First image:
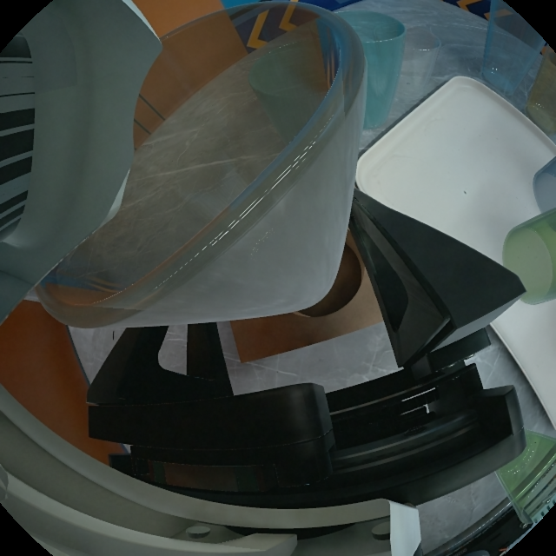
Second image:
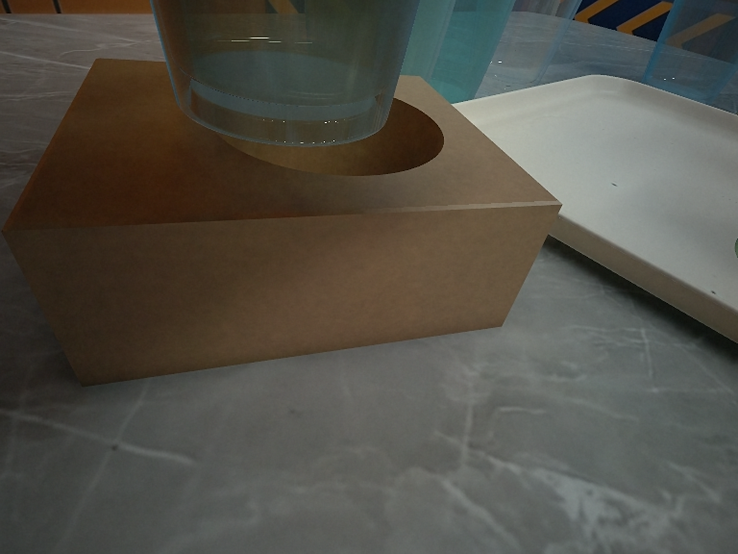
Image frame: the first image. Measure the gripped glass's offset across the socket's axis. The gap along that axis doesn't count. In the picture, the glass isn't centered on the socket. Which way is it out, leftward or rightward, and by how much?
Leftward, 13.2 mm
